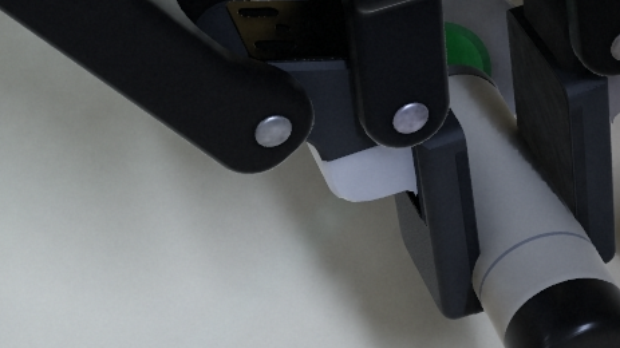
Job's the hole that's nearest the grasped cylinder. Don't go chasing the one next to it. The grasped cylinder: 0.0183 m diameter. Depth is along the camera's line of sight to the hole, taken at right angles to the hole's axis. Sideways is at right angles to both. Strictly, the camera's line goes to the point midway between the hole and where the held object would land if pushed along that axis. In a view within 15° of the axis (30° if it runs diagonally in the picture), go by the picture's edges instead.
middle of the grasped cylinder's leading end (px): (443, 108)
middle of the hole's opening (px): (421, 86)
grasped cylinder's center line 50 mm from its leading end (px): (561, 318)
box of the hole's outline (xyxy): [359, 29, 483, 141]
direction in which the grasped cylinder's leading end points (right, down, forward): [-0.19, -0.66, 0.72]
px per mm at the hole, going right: 6.2
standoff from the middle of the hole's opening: 5.9 mm
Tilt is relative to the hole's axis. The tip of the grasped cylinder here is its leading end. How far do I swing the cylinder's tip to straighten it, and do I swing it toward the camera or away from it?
4°, away from the camera
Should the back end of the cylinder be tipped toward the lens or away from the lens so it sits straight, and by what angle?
Toward the lens, 4°
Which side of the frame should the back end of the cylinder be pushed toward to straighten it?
Right
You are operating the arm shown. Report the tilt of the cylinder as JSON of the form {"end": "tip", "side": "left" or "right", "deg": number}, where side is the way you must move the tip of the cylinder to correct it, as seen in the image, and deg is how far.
{"end": "tip", "side": "left", "deg": 3}
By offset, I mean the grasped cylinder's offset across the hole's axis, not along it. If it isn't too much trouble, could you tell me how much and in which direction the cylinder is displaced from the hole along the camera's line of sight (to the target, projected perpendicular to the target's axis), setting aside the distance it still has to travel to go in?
1.7 mm away from the camera
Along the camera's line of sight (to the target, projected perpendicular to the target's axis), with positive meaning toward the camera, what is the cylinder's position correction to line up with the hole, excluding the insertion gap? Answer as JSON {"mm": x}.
{"mm": 1.7}
